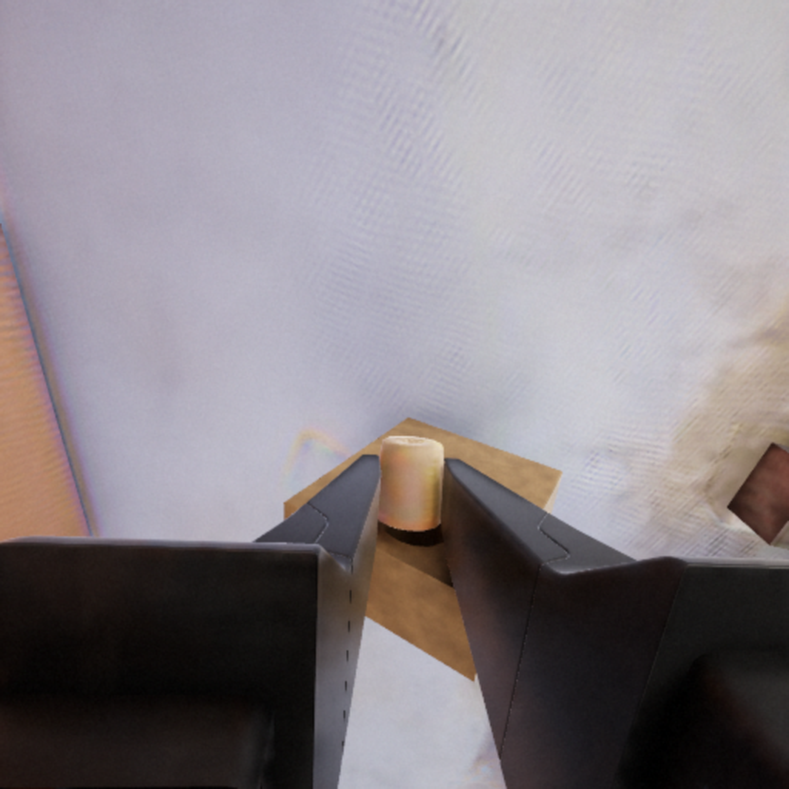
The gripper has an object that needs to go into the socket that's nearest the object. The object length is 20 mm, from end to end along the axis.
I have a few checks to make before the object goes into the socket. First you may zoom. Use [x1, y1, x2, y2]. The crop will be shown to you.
[320, 390, 530, 600]
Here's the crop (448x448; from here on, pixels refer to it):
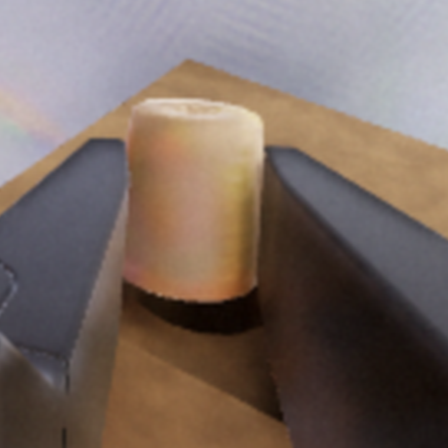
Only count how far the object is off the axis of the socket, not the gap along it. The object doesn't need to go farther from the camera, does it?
Yes, it does.
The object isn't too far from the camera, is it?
No, it isn't.
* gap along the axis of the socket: 4.3 mm
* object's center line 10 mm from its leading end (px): (190, 193)
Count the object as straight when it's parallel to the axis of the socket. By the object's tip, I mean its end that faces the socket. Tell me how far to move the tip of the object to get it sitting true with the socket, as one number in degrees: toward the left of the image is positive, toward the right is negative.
3°
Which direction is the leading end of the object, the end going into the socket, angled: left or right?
right
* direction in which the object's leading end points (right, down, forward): [-0.06, 0.98, 0.17]
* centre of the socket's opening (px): (198, 292)
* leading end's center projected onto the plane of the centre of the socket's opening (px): (180, 307)
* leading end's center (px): (184, 277)
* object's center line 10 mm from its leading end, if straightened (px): (193, 203)
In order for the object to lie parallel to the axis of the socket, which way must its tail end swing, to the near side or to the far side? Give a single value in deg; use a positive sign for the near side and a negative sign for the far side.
+14
